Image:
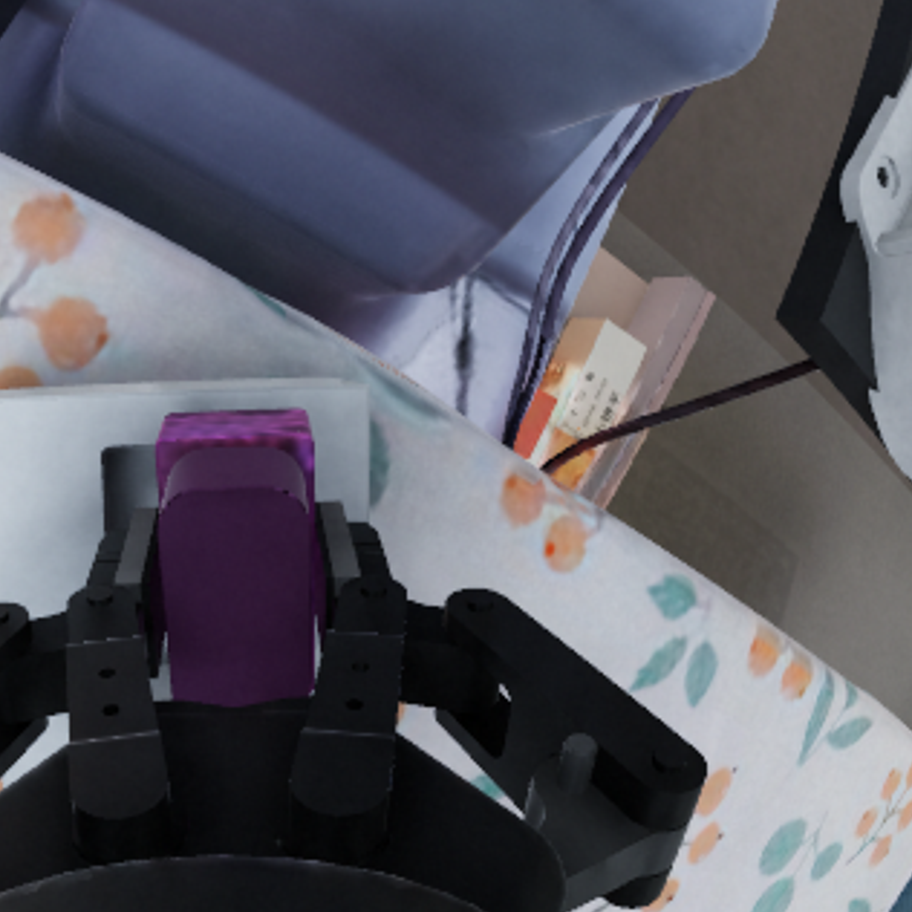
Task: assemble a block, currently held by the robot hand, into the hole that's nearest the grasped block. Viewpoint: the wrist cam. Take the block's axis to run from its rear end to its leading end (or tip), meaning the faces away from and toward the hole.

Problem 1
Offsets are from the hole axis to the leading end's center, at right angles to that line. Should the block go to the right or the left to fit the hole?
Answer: It should go to the left.
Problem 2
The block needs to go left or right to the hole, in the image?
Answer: Left
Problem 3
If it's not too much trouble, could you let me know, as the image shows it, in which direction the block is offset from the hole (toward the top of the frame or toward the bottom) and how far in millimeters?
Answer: Toward the top of the frame, 11.2 mm
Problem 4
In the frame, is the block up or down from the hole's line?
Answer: It's up from the line in the frame.
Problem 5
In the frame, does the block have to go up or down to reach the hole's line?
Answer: It has to go down in the frame.
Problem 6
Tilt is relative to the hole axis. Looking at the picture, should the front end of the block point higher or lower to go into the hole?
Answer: lower
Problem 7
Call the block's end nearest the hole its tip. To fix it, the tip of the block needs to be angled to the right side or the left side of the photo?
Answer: It needs to be angled to the left side.
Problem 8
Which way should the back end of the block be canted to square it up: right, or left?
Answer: It should be canted right.
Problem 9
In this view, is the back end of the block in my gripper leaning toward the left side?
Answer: Yes
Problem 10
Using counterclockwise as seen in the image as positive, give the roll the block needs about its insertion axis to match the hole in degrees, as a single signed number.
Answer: -2.7
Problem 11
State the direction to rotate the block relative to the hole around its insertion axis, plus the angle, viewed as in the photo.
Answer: clockwise, 2.7°
